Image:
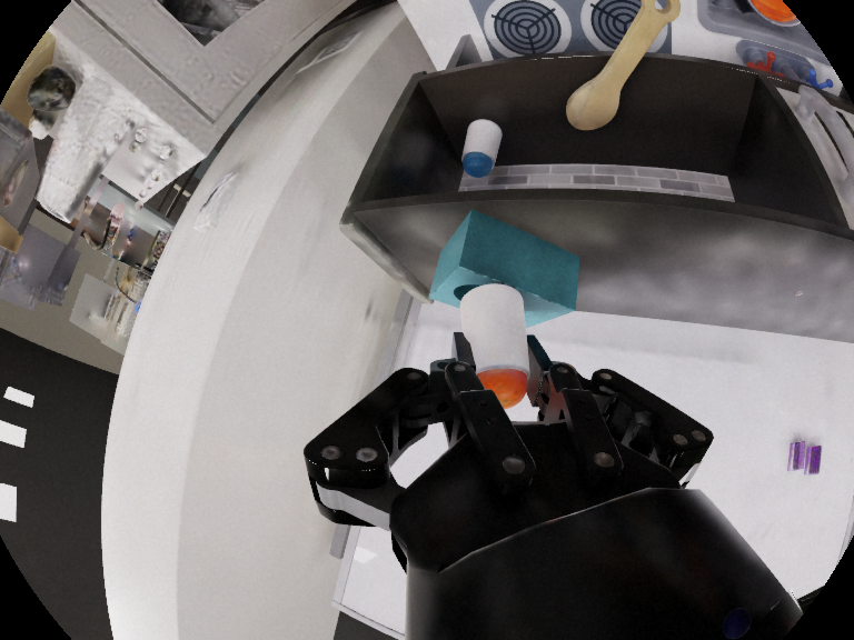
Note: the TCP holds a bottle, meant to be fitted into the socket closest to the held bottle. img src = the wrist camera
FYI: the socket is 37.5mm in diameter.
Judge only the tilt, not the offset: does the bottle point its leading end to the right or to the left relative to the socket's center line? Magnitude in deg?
14 degrees left

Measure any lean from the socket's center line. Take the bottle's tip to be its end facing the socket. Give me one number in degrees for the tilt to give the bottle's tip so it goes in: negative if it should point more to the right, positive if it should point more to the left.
-14°

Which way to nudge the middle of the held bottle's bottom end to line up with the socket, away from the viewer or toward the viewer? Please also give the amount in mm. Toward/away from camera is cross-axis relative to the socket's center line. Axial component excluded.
11.6 mm away

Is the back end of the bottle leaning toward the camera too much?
Yes

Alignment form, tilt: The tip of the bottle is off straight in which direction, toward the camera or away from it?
The tip is off straight by 17° away from the camera.
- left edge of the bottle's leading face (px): (460, 302)
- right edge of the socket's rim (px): (515, 305)
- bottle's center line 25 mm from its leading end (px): (495, 342)
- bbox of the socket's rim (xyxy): [453, 284, 516, 310]
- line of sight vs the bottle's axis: 54 degrees
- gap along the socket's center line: 5.9 mm
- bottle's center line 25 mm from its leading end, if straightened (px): (482, 346)
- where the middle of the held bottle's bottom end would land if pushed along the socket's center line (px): (493, 292)
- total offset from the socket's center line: 12.3 mm
